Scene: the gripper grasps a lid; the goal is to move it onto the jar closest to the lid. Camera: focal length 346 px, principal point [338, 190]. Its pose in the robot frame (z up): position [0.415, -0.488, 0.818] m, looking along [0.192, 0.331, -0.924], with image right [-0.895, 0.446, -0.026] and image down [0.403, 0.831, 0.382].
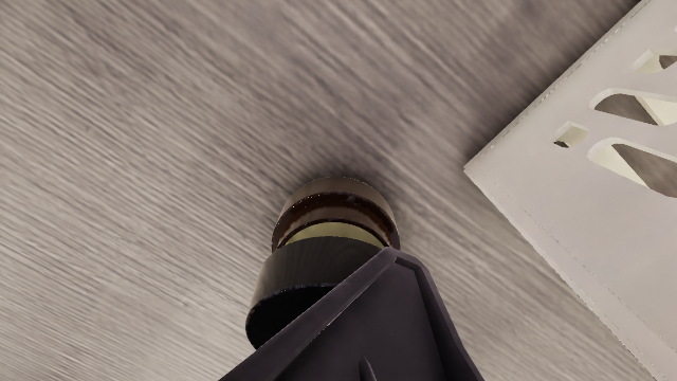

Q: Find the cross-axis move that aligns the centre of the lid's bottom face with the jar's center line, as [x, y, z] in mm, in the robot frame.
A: [0.0, -0.1, 0.0]
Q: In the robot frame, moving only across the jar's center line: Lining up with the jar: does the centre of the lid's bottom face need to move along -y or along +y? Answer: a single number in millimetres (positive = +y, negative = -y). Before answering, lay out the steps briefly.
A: Move right ≈ 0.0 mm, along [-0.87, 0.50, 0.00]
Move farther from the camera ≈ -0.1 mm, along [0.50, 0.87, 0.00]
y: 0.0 × 0.5 + -0.1 × 0.87 = -0.1 mm
Answer: -0.1
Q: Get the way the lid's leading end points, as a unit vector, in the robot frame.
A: [-0.13, -0.23, -0.97]
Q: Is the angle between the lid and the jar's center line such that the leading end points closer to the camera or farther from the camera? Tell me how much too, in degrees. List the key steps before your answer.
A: Leading end at [333, 289]
10 mm back along its center line: [331, 319]
If it were straight, that would be at [331, 312]
The difference has a component of 7.5 px farther from the camera
At about 2.86 px/mm, that's 7.5 / 2.86 = 2.6 mm
Its back end leans asin(2.6 / 10) = 15° that way, so its leading end points closer to the camera
Answer: 15° closer
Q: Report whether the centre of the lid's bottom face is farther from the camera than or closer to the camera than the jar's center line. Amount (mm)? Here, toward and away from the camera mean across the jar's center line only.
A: 0.1 mm farther
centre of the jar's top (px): [334, 274]
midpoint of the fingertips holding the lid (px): [323, 296]
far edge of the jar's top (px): [331, 322]
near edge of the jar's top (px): [337, 217]
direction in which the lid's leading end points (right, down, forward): [0.04, -0.61, 0.79]
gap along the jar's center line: 7.3 mm
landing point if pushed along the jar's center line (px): [334, 274]
